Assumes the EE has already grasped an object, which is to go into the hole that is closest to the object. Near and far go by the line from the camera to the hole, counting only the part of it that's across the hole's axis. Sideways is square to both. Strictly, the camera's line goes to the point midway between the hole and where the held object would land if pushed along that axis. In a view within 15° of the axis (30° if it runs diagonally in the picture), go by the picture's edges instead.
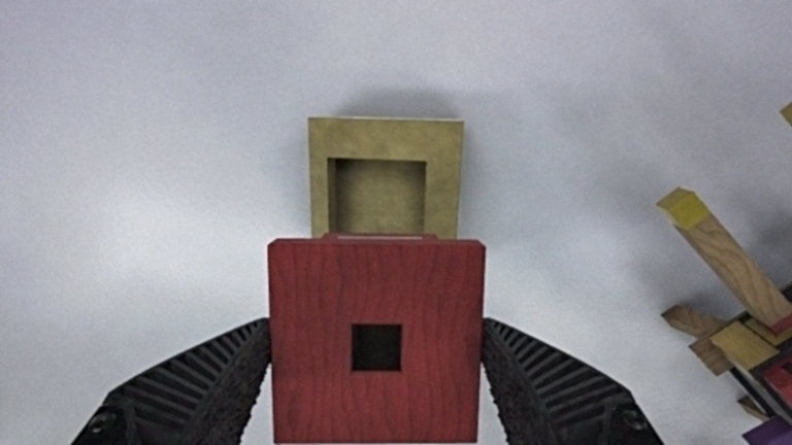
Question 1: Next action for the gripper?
Tilt the object's back end 4.2° left and 9.9° away from the camera, pivoting on its leading end. Shift the object 21.8 mm left and 22.6 mm towards the camera. Then push it straight in.
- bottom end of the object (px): [380, 287]
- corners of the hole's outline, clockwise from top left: [326, 157], [426, 160], [422, 257], [328, 251]
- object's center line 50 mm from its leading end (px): [377, 327]
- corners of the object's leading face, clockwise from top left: [324, 232], [436, 233], [433, 339], [325, 339]
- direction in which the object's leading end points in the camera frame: [-0.02, -0.14, 0.99]
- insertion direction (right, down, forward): [0.12, -0.26, 0.96]
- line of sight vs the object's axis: 17.2°
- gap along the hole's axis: 41.2 mm
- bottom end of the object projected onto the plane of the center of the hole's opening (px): [391, 258]
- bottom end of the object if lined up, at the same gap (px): [360, 227]
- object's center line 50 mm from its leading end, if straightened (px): [358, 341]
